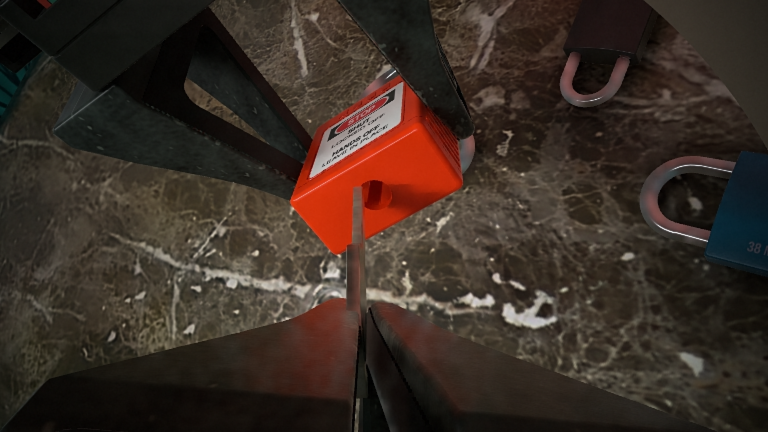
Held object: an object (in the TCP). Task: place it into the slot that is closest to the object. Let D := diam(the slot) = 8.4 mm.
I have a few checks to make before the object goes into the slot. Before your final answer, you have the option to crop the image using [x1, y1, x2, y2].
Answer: [300, 150, 430, 280]
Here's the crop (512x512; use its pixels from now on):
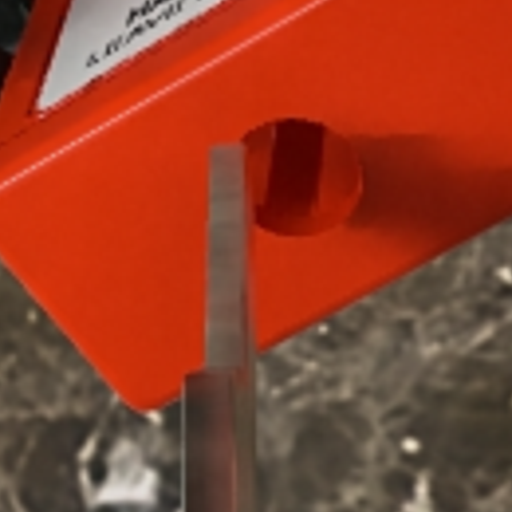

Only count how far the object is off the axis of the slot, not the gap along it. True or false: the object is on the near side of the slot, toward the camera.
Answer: True

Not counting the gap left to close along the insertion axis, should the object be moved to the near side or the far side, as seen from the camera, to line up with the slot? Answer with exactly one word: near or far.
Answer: far

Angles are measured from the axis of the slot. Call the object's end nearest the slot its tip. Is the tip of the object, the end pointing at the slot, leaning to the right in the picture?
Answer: No

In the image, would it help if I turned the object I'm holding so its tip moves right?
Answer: Yes
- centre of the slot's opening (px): [294, 178]
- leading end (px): [233, 174]
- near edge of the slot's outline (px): [304, 118]
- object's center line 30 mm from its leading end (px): [230, 472]
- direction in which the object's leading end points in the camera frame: [-0.03, -0.52, 0.86]

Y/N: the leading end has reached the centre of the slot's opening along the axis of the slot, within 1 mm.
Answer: no
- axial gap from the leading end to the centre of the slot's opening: 4 mm
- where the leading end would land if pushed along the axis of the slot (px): [238, 146]
